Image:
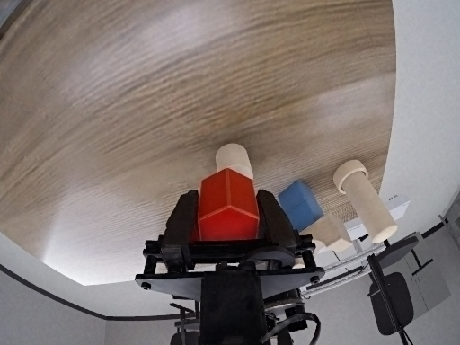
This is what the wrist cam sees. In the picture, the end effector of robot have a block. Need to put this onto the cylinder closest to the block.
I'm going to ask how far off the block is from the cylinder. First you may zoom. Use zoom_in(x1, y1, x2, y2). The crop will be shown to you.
zoom_in(160, 130, 280, 250)
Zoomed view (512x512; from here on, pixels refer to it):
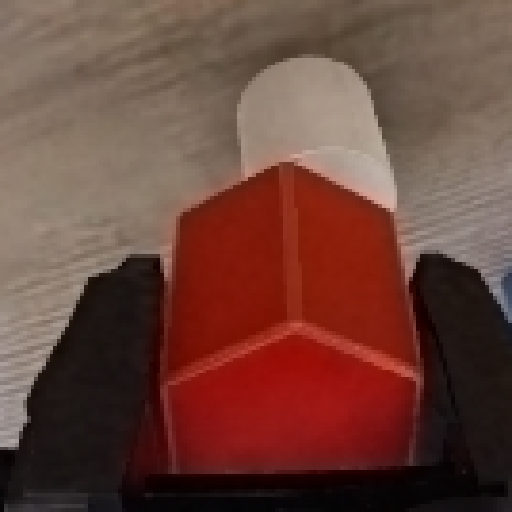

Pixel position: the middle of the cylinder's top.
(323, 208)

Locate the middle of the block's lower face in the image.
(285, 259)

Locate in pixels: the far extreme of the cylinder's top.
(331, 260)

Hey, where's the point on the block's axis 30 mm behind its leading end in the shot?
(291, 383)

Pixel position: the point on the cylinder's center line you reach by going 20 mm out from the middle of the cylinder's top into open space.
(339, 288)

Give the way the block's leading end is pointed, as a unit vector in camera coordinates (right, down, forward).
[-0.04, -0.58, 0.81]

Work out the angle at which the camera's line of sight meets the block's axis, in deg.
40°

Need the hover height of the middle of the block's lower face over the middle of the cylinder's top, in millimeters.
10.5 mm

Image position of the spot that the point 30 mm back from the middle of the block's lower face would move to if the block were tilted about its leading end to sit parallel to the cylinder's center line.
(306, 396)

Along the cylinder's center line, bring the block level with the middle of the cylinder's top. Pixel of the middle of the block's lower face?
(279, 218)

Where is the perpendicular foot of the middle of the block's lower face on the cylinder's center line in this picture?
(331, 249)

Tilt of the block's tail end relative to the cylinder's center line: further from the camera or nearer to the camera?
Nearer

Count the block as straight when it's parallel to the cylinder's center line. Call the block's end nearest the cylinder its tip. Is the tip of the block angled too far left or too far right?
Too far right
